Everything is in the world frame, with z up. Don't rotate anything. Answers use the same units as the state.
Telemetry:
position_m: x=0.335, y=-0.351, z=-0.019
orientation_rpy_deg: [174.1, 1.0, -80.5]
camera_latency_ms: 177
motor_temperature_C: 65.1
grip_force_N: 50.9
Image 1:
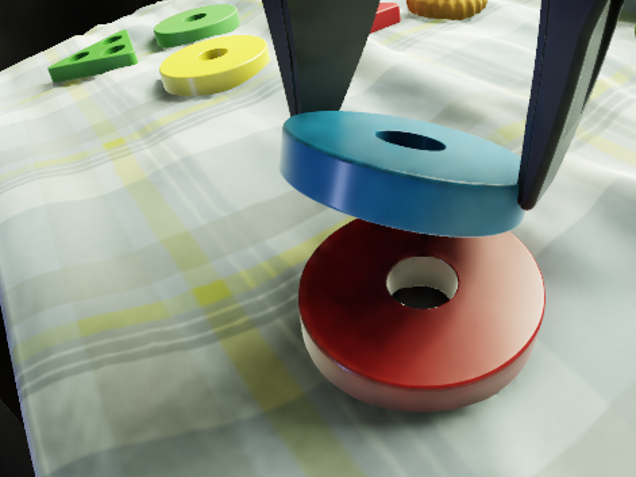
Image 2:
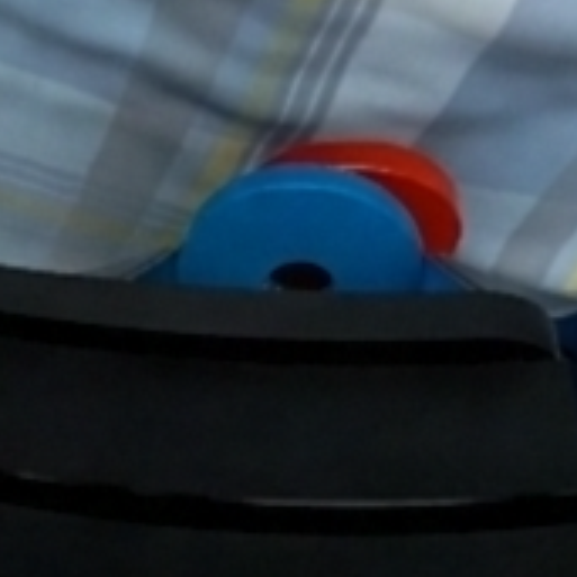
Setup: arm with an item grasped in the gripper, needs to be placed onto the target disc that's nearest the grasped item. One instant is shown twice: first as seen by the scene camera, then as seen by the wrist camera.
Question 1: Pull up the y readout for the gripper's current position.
-0.351
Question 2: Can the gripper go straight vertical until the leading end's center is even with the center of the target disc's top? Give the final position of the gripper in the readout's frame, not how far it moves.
x=0.335, y=-0.351, z=-0.031
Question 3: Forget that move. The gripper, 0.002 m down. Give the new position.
x=0.335, y=-0.351, z=-0.021
